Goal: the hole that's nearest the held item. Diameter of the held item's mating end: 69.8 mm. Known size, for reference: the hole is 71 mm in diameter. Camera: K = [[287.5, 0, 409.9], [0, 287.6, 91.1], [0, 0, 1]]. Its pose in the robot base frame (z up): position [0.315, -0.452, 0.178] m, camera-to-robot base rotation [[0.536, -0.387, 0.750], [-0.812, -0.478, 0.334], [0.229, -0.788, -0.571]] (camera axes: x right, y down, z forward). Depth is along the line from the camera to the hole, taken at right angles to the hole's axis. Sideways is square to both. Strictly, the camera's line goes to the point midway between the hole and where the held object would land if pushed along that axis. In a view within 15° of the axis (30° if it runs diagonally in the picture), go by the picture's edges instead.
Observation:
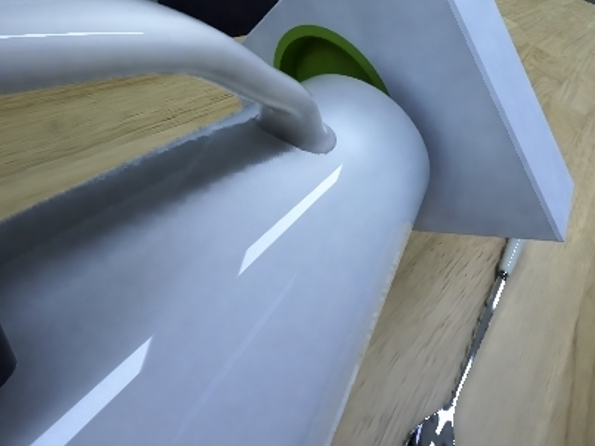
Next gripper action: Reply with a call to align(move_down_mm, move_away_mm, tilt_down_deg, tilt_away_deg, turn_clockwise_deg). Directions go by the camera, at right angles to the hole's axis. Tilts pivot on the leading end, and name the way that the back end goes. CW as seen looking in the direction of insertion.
align(-19.9, 12.4, -6, 8, 0)

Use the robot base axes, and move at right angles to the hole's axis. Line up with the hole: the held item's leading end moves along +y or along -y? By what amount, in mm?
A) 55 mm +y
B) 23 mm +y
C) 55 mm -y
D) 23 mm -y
B

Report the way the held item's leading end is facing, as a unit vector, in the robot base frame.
[0.98, 0.16, -0.05]

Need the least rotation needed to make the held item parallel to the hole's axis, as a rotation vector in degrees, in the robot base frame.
[0, -3, -9]

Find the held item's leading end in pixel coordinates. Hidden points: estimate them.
(354,148)

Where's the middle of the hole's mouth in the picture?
(329,110)

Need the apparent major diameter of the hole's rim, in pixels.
154

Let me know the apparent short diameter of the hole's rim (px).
89

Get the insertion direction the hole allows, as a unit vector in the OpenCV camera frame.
[0.54, -0.39, 0.75]

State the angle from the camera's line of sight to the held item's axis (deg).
50

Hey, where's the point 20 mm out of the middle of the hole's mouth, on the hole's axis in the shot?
(293,131)

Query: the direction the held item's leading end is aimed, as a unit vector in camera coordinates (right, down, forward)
[0.38, -0.42, 0.82]

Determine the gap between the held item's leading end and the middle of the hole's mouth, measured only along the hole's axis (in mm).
8

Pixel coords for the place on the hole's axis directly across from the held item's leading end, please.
(315,119)

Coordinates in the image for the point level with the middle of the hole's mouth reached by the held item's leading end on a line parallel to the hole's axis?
(367,137)
